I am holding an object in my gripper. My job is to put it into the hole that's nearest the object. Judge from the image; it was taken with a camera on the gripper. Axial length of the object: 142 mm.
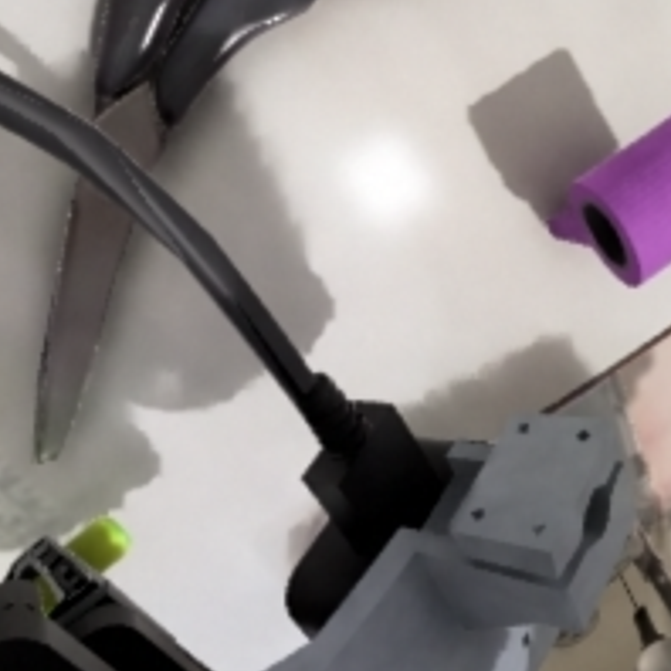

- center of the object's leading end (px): x=122, y=527
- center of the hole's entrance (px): x=605, y=235
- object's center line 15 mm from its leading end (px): x=81, y=561
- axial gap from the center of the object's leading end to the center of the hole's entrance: 141.4 mm
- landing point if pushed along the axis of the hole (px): x=594, y=230
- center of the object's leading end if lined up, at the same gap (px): x=120, y=538
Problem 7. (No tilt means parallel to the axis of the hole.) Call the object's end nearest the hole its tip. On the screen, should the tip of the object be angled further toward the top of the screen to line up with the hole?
No
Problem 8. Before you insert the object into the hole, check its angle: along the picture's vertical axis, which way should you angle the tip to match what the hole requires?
Down
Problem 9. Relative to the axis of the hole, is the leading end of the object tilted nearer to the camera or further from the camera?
further
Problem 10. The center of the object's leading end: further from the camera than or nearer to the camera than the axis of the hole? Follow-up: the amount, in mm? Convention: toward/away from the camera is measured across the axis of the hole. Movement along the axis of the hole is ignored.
Hard to tell from this view: probably between 3.0 mm further and 14.0 mm further. A closer look or another angle would help.
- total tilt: 13.8°
